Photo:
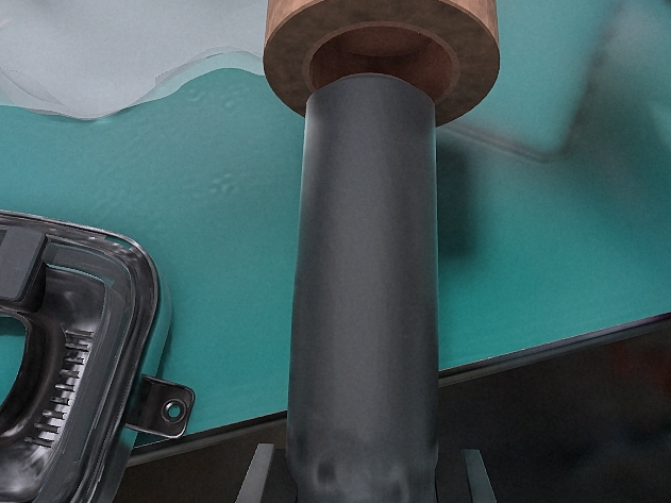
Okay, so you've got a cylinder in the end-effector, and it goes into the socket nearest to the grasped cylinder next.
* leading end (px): (371, 94)
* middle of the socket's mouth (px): (381, 75)
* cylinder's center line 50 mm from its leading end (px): (366, 258)
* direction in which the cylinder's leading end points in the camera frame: [0.03, -0.97, 0.24]
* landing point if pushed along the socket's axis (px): (371, 74)
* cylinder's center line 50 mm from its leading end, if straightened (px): (369, 251)

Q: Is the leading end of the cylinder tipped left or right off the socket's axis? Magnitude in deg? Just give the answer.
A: right, 0.8 degrees

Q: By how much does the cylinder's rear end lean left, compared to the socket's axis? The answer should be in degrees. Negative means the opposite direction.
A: +0.8

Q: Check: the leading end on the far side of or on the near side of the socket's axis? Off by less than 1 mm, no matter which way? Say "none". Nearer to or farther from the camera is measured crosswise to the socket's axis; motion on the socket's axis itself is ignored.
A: none

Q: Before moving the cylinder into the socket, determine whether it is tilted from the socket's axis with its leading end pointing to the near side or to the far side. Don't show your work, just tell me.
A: near side

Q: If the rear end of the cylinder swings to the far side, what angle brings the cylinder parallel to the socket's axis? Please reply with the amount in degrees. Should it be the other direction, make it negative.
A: -7.6
